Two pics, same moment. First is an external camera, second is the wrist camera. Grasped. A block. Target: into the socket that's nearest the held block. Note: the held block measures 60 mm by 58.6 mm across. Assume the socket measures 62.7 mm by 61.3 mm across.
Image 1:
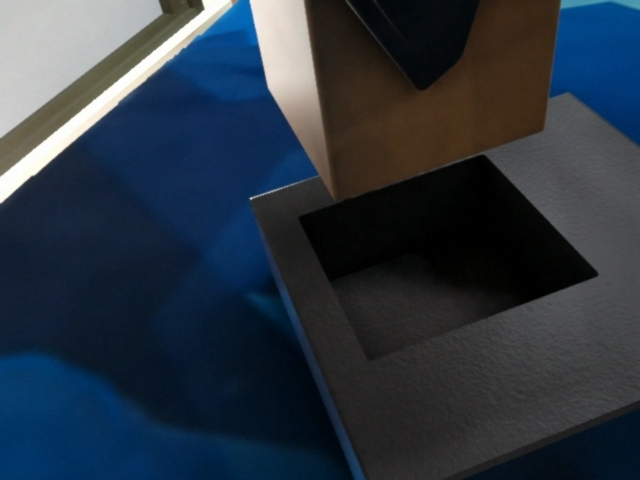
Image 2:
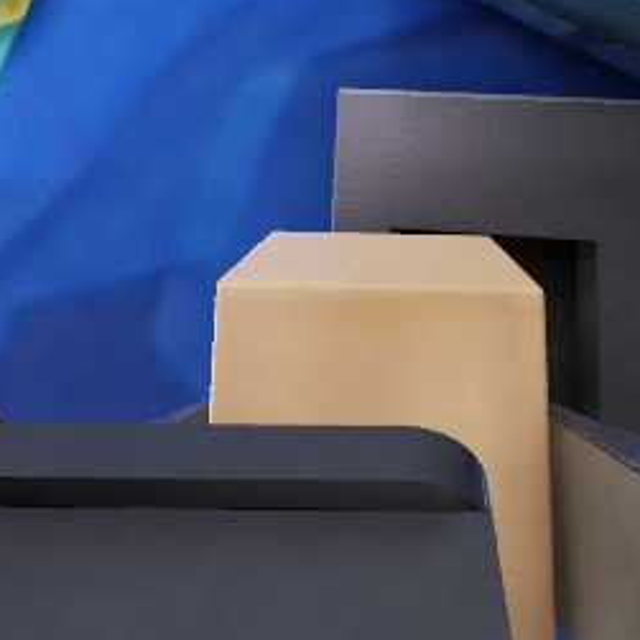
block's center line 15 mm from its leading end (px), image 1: [393, 63]
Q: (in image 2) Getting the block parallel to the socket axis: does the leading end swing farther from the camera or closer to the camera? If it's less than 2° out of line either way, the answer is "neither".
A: neither
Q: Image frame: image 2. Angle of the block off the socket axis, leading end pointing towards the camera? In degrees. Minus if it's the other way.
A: -1.2
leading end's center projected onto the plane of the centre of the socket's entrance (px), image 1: [404, 181]
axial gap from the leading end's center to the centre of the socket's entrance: 26 mm
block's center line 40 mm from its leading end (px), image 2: [378, 422]
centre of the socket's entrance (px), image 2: [489, 347]
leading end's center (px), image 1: [396, 108]
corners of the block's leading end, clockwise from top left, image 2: [271, 230], [490, 235], [496, 491], [260, 482]
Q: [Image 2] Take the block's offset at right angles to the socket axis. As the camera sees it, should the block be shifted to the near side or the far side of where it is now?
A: the far side
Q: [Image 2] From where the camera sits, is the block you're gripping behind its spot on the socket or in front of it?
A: In front
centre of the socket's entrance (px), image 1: [434, 243]
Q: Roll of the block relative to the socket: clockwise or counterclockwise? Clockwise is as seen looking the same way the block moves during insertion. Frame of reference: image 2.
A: counterclockwise
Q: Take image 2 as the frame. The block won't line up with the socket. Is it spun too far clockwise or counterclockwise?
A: It's spun 1.6° too far counterclockwise.
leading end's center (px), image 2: [379, 355]
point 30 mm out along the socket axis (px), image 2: [498, 388]
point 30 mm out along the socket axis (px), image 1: [426, 155]
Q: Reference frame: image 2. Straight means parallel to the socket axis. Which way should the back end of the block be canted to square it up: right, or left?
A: It should be canted left.
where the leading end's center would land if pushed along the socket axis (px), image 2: [387, 324]
